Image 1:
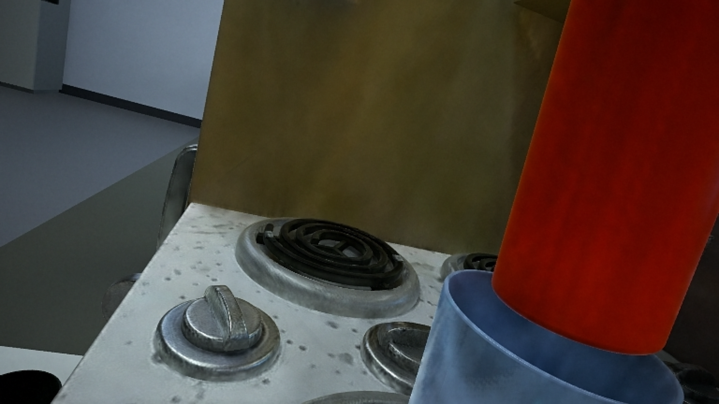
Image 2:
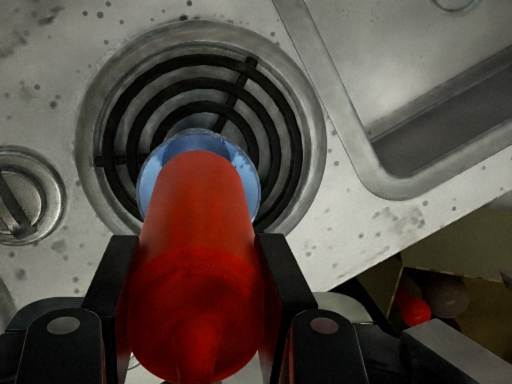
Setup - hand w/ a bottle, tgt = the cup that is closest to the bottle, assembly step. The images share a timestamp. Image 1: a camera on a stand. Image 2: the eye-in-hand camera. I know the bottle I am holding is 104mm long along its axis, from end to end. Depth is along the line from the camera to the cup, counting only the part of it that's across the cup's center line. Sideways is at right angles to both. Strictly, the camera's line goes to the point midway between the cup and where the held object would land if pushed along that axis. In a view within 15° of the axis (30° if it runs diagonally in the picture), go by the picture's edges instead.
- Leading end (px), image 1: [568, 311]
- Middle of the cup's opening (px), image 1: [551, 324]
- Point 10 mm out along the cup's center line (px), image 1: [569, 284]
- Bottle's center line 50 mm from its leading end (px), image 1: [649, 72]
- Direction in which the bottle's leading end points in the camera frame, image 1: [-0.20, 0.96, 0.20]
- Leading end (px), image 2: [199, 191]
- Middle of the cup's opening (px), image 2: [199, 193]
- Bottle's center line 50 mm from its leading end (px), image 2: [197, 251]
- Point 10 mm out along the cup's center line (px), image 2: [199, 201]
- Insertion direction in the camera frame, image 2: [-0.12, -0.26, 0.96]
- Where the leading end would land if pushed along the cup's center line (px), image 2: [199, 188]
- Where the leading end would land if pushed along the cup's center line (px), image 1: [560, 328]

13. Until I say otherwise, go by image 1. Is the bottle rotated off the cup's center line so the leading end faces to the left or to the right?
Right

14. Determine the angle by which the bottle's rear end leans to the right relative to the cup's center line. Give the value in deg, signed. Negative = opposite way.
-5

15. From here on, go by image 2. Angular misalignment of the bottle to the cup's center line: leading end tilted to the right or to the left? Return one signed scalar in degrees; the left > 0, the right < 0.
-1
